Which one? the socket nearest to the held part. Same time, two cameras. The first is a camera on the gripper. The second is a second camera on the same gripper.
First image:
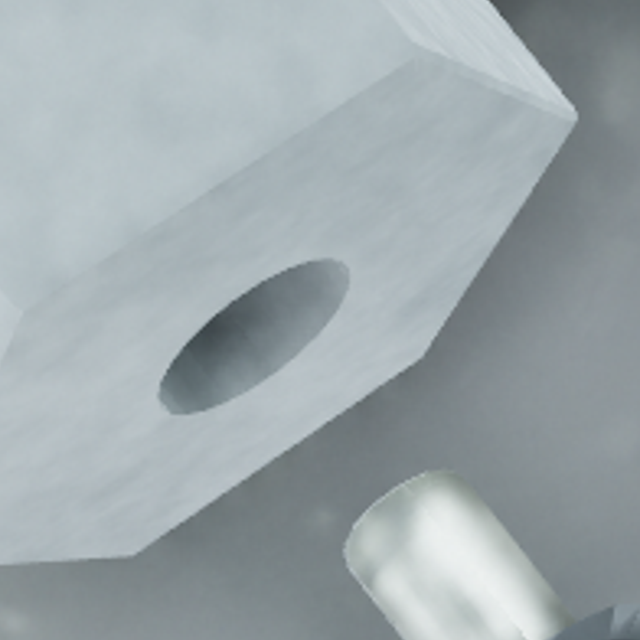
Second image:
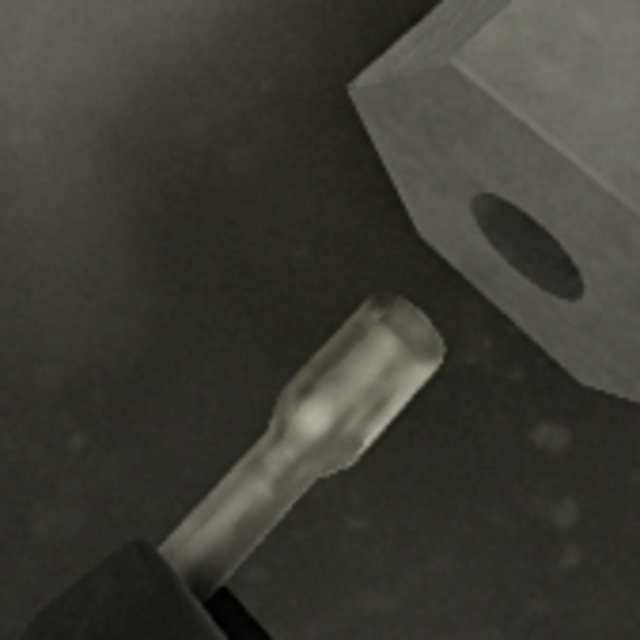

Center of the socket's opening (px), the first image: (255, 338)
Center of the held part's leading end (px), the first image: (397, 510)
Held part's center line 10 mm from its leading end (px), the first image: (476, 612)
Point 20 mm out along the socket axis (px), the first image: (424, 551)
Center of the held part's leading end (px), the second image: (413, 320)
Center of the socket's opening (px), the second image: (525, 246)
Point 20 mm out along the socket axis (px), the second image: (409, 366)
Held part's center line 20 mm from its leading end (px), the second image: (297, 447)
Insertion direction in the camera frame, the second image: [0.73, -0.62, 0.29]
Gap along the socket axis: 15.0 mm
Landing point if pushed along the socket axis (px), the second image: (497, 235)
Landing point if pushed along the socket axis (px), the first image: (274, 354)
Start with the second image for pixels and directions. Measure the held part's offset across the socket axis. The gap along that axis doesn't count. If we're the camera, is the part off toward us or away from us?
away from us
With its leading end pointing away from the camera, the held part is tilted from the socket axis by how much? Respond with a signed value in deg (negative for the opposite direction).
3
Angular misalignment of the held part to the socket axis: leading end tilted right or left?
Left
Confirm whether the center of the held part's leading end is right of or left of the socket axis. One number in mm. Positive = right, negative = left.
-3.3
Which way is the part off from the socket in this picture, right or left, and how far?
Left, 3.3 mm
